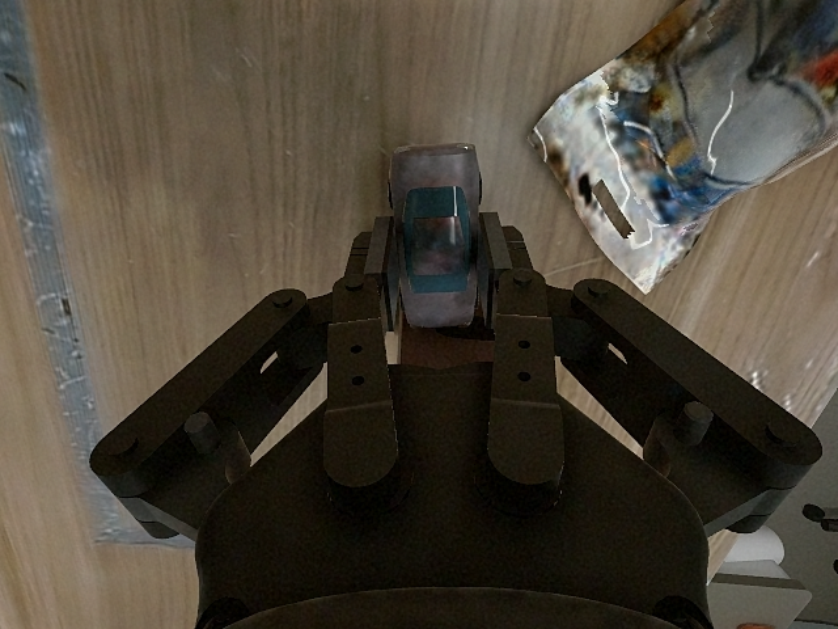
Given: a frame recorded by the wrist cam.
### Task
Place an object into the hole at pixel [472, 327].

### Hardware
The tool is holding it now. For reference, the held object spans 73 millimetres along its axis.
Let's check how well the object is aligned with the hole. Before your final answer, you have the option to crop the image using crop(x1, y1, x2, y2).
crop(280, 90, 600, 410)
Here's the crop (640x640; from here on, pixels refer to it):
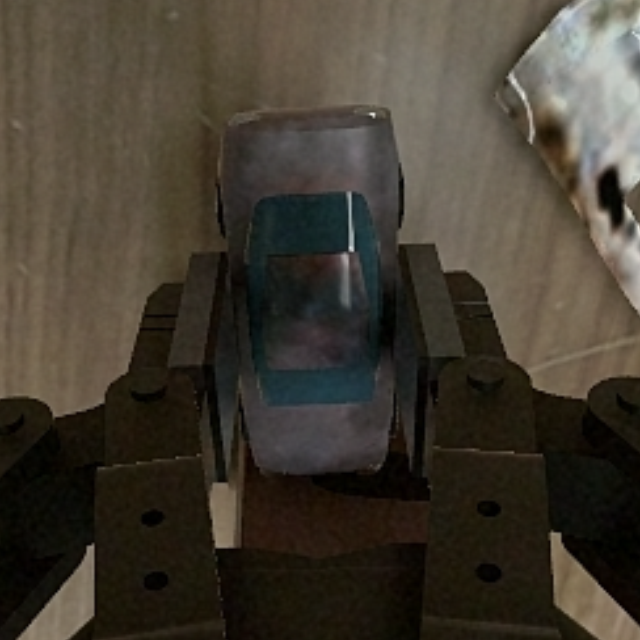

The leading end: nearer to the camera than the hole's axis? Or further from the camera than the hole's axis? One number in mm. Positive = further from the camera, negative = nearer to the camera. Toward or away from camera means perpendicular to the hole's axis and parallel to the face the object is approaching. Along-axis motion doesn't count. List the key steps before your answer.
Leading end at x=320, y=470, hole at x=384, y=474
Gap along the axis ≈ 1.7 mm
Pushed straight in, it lands at x=319, y=476
Its miss has a component of 15.9 px nearer to the camera
Scale that way ≈ 3.33 px/mm
Offset = 15.9 / 3.33 = 4.8 mm
Answer: -4.8

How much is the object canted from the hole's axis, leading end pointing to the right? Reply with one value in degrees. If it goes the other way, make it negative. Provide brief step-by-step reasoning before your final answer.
Leading end at x=320, y=470
50 mm back along its center line: x=312, y=243
If it were straight, that would be at x=360, y=248
The difference has a component of 48.3 px to the left
At about 6.07 px/mm, that's 48.3 / 6.07 = 8.0 mm
Its tail end leans asin(8.0 / 50) = 9° that way, so its leading end points to the right
Answer: +9
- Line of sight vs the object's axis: 49°
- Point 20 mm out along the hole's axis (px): x=402, y=397
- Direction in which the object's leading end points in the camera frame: [0.06, 0.76, 0.64]
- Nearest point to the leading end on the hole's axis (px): x=386, y=468
